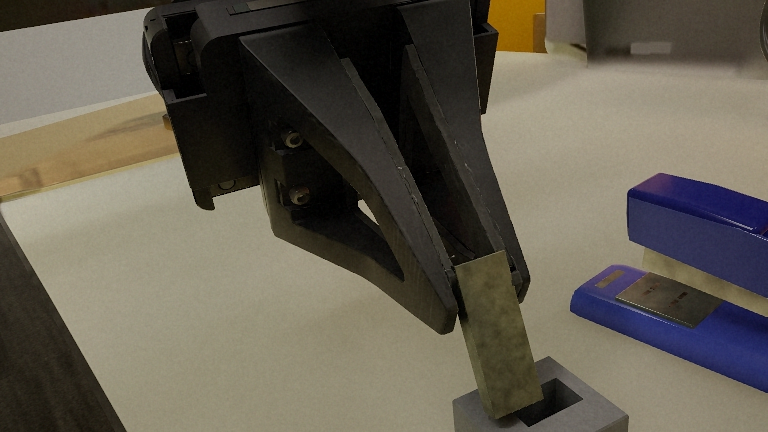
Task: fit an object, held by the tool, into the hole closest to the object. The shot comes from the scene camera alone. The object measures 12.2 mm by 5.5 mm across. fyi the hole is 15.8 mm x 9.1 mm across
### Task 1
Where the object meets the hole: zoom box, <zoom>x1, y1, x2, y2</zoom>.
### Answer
<zoom>380, 122, 690, 432</zoom>
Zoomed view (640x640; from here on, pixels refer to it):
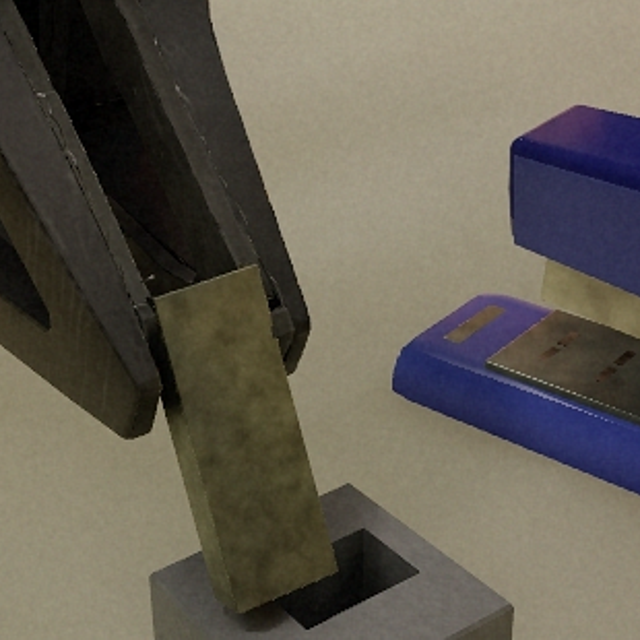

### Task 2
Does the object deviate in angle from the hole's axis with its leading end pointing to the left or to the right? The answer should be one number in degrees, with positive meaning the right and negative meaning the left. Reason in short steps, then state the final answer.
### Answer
Leading end at [276, 585]
30 mm back along its center line: [204, 316]
If it were straight, that would be at [269, 341]
The difference has a component of 68.6 px to the left
At about 10.09 px/mm, that's 68.6 / 10.09 = 6.8 mm
Its back end leans asin(6.8 / 30) = 13° that way, so its leading end points to the right
So: 13

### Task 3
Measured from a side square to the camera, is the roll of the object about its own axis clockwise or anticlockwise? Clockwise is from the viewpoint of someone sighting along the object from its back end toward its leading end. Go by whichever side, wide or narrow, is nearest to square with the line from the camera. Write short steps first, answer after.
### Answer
Across its leading end, its midline runs from [226, 606] to [325, 564]
Square to the camera, that would run from [220, 597] to [333, 572]
So it's rolled about 24° anticlockwise
So: anticlockwise

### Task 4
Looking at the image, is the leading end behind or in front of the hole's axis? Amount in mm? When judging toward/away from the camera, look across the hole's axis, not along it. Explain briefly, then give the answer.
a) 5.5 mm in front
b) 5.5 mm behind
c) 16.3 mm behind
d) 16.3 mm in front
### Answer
Leading end at [276, 585], hole at [336, 576]
Gap along the axis ≈ 3.2 mm
Pushed straight in, it lands at [277, 608]
Its miss has a component of 35.1 px toward the viewer
Scale that way ≈ 6.44 px/mm
Offset = 35.1 / 6.44 = 5.5 mm
So: a

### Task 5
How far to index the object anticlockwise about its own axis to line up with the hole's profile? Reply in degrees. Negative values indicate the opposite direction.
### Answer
6

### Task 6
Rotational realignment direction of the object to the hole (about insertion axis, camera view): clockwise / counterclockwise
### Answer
counterclockwise

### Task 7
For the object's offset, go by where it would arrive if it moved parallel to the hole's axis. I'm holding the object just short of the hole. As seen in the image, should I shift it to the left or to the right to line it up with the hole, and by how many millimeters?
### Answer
To the right, 6.3 mm

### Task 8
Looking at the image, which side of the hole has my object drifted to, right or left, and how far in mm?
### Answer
Left, 6.3 mm

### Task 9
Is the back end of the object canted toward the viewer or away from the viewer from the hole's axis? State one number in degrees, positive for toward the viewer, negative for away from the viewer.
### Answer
-17

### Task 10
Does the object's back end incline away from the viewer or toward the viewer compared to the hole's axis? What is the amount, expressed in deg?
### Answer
17° away
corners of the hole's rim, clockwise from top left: [252, 580], [363, 527], [421, 572], [306, 630]
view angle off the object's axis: 66°
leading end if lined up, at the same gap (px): [336, 553]
